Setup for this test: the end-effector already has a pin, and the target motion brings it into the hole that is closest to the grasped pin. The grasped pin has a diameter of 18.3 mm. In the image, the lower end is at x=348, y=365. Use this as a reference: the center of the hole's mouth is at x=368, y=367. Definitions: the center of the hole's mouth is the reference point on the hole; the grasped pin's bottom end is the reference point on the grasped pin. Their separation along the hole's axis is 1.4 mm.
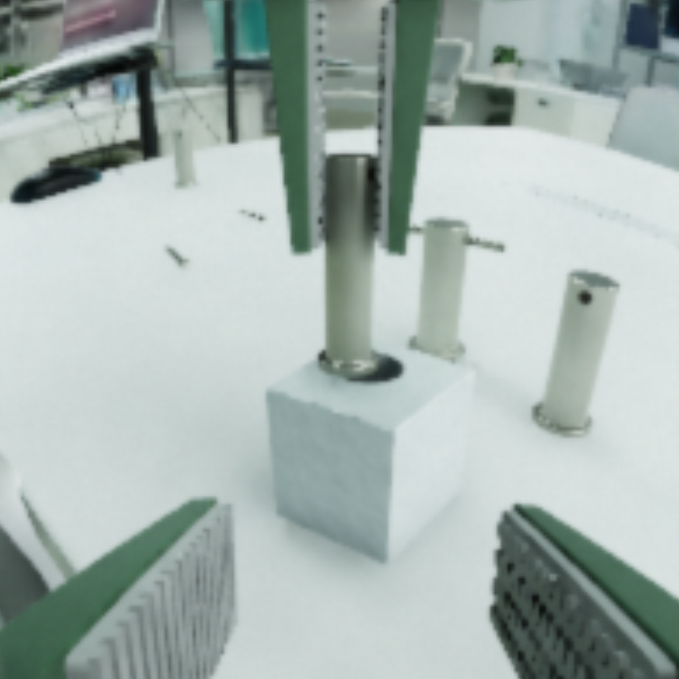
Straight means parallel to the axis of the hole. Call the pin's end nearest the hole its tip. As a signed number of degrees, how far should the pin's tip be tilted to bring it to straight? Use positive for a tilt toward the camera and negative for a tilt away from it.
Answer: -3°
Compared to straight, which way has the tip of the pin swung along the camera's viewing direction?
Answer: Toward the camera
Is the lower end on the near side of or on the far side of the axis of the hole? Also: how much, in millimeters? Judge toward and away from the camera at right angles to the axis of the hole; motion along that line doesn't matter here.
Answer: Can't tell exactly from this view: somewhere between 11 mm to the near side and 0 mm. I'd look again from closer, or from another side.
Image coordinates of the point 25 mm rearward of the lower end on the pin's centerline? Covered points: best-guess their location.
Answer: x=349, y=287
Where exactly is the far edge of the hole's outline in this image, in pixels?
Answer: x=368, y=352
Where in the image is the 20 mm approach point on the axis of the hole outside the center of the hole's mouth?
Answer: x=370, y=307
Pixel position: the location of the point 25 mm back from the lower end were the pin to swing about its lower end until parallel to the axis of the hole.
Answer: x=349, y=289
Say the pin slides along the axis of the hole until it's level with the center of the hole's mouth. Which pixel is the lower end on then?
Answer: x=348, y=369
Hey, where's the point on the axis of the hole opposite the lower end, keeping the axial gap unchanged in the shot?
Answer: x=368, y=363
